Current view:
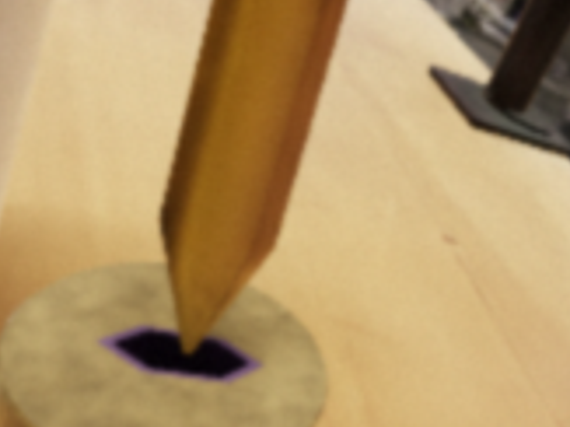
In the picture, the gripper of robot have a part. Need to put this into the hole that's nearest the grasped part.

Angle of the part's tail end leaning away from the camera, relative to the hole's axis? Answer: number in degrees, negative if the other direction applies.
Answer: 18
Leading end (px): [187, 353]
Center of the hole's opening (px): [184, 354]
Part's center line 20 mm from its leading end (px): [230, 194]

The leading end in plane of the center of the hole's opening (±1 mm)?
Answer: Yes
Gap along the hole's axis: 0.5 mm
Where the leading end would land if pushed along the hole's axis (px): [186, 355]
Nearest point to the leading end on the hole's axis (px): [185, 351]
